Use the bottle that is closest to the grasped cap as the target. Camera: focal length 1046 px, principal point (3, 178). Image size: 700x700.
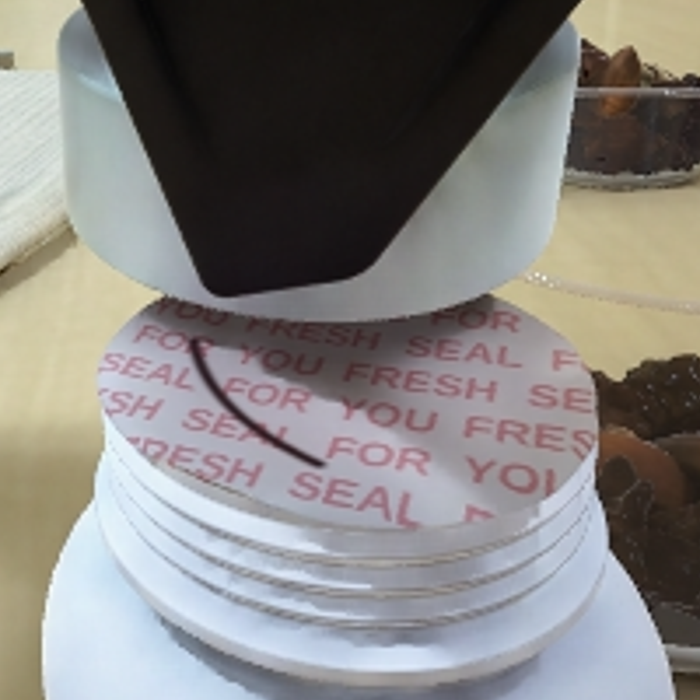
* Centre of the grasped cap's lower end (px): (295, 190)
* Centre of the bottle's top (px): (339, 360)
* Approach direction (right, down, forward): [0.11, 0.93, 0.34]
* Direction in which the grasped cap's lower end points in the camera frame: [0.09, 0.89, 0.45]
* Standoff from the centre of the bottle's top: 5.3 mm
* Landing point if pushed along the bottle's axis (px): (296, 241)
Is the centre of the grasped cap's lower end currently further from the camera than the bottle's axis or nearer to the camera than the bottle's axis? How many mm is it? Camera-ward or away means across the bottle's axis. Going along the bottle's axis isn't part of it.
Further, 22.4 mm
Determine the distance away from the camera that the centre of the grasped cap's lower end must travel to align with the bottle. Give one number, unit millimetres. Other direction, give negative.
-22.4
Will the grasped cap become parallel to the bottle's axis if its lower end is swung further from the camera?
No
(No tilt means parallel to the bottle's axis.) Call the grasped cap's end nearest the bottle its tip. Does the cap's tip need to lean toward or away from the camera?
It needs to lean toward the camera.
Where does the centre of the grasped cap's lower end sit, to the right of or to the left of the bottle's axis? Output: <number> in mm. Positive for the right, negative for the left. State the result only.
-3.6
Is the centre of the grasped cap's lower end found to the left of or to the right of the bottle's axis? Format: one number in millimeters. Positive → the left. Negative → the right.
3.6
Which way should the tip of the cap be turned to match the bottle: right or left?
Right
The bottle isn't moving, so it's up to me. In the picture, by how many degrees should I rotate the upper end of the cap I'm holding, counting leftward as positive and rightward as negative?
3°
